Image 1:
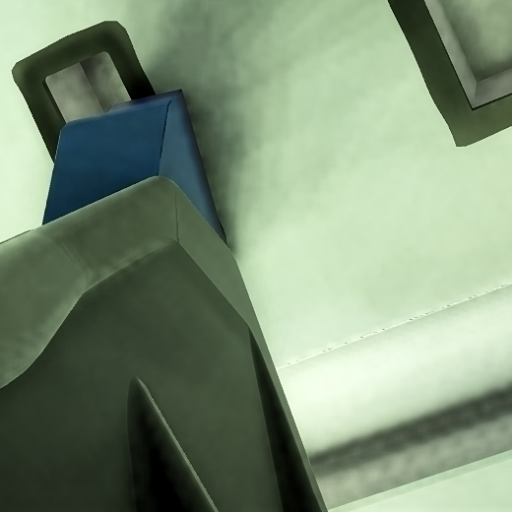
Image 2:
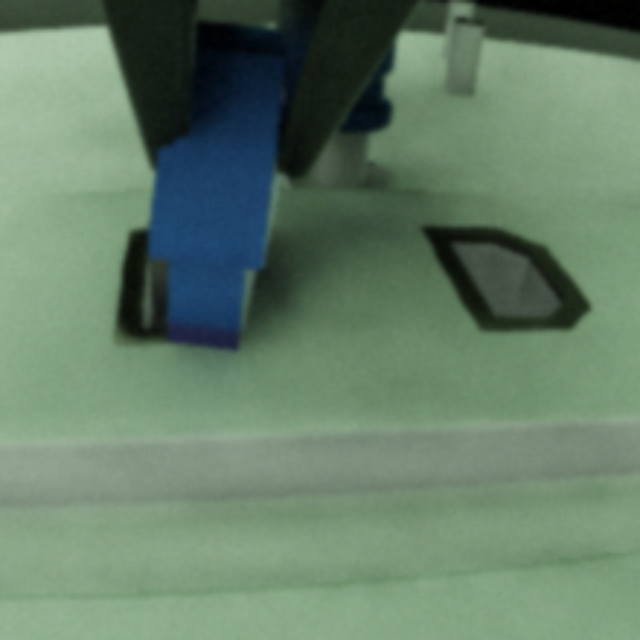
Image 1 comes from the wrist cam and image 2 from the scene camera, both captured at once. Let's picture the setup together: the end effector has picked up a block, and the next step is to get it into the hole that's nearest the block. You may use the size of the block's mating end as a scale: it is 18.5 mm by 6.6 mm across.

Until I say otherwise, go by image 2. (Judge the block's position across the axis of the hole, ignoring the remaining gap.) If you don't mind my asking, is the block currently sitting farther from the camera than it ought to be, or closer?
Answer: closer

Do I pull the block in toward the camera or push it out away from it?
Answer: Push it out away from the camera, 4.8 mm.

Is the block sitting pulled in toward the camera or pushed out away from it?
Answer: Pulled in toward the camera, 4.8 mm.

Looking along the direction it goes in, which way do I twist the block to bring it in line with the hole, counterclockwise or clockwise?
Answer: Twist it 11° counterclockwise.

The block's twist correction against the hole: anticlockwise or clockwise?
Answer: The twist correction is anticlockwise.

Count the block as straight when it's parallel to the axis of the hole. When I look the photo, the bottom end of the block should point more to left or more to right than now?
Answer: right

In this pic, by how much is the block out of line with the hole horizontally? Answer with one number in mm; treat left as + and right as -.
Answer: -4.0 mm

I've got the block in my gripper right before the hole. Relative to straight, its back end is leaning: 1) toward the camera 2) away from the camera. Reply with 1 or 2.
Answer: 1
